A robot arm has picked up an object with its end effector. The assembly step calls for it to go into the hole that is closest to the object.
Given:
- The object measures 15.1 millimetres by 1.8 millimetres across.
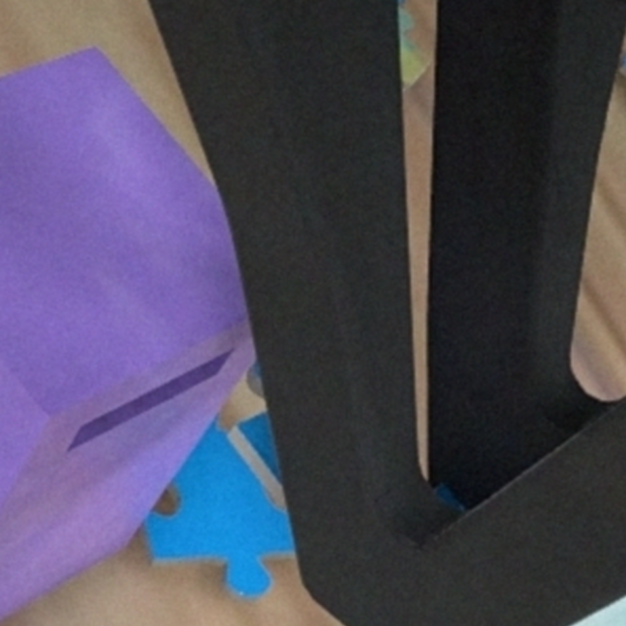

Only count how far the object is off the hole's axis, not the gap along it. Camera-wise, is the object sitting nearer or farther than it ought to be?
farther

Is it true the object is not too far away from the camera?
No

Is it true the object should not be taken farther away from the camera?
Yes

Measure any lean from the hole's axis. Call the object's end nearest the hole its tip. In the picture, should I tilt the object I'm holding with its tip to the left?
Yes

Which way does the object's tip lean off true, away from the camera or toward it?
Away

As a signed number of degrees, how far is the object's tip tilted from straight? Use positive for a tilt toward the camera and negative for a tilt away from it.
-3°

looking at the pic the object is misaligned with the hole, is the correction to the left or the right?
to the left

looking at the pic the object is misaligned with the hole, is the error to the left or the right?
to the right

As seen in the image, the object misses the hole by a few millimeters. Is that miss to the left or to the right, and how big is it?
To the right, 9.2 mm
